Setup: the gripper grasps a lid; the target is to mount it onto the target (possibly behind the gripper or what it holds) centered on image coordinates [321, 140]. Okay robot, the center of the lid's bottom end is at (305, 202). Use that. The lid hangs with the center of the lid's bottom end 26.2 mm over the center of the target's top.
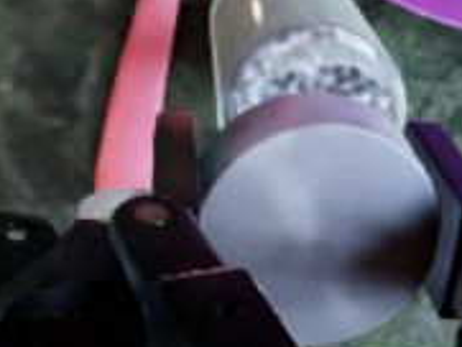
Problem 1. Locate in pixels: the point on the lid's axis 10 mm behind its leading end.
(314, 229)
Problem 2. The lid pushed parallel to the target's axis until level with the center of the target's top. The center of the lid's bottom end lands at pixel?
(290, 142)
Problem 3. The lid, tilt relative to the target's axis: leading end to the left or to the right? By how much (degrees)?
Left, 2 deg
